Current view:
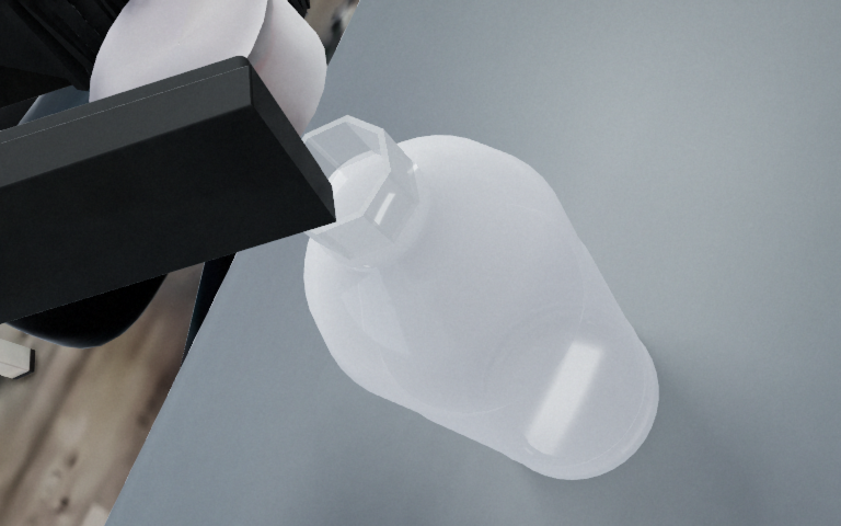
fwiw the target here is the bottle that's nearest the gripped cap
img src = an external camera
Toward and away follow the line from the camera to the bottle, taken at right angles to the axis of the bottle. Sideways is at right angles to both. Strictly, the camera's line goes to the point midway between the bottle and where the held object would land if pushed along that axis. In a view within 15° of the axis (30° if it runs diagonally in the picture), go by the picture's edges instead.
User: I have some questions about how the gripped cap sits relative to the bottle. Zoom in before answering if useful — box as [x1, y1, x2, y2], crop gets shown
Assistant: [140, 0, 550, 410]
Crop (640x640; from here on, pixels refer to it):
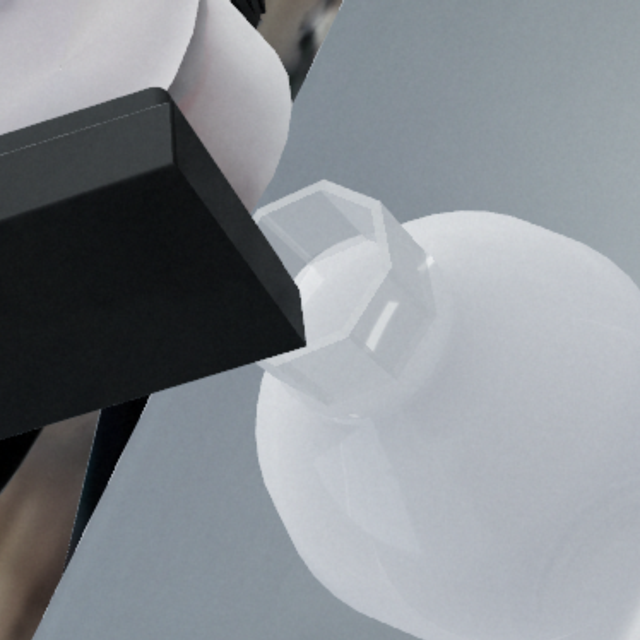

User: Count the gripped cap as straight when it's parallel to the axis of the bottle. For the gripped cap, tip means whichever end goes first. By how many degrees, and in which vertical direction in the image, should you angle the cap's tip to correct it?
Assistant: 2° down

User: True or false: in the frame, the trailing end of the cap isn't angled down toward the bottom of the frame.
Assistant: False
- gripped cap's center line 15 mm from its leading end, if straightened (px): (70, 68)
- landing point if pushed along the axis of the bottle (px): (304, 280)
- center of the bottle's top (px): (300, 270)
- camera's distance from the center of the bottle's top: 14.9 cm
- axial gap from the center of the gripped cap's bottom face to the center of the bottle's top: 2.8 cm
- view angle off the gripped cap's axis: 54 degrees

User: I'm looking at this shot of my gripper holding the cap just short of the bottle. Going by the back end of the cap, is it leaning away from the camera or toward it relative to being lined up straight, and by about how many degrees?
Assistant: Away from the camera, 2°
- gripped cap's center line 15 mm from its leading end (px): (64, 71)
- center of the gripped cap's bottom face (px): (167, 156)

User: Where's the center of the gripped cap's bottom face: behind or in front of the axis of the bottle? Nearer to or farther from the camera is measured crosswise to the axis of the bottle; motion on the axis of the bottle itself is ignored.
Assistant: in front

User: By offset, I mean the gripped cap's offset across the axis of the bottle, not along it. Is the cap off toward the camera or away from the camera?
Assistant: toward the camera
